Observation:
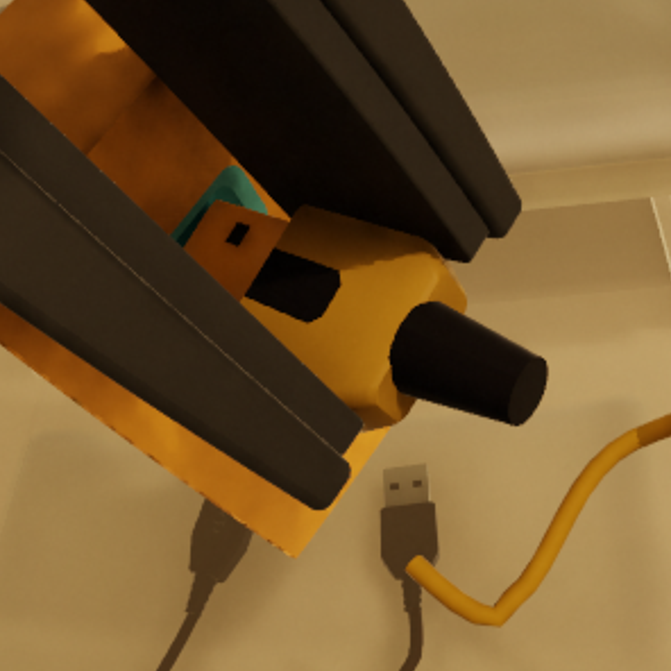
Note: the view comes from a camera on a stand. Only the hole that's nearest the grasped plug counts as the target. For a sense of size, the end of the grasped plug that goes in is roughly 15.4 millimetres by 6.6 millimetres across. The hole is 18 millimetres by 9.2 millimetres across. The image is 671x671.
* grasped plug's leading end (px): (196, 257)
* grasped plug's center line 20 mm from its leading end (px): (337, 313)
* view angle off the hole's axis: 49°
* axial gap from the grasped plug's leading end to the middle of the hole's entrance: 2.6 mm
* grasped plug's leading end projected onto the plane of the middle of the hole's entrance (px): (180, 248)
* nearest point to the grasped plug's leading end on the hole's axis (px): (209, 275)
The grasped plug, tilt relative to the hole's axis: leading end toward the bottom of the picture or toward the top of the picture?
down
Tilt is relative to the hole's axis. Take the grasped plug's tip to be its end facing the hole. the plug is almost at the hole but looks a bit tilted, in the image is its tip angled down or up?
its tip is angled down.
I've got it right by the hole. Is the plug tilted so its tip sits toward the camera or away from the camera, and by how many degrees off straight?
Tip away from the camera, 9°
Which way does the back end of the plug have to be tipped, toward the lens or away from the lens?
Away from the lens
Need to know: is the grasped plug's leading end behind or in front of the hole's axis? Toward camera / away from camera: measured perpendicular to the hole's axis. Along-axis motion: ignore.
in front
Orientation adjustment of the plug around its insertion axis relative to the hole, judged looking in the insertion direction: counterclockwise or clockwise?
clockwise
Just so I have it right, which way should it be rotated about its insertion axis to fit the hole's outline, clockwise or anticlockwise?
Clockwise
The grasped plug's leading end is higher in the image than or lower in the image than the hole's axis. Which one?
higher
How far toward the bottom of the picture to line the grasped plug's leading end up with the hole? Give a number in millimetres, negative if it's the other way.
1.1
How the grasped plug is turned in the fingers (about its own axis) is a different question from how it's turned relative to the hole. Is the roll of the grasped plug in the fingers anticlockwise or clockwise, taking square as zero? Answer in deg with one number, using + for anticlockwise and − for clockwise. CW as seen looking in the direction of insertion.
6
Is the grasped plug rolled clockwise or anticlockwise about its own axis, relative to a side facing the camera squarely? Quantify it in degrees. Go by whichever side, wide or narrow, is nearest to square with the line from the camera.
14° clockwise
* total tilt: 10°
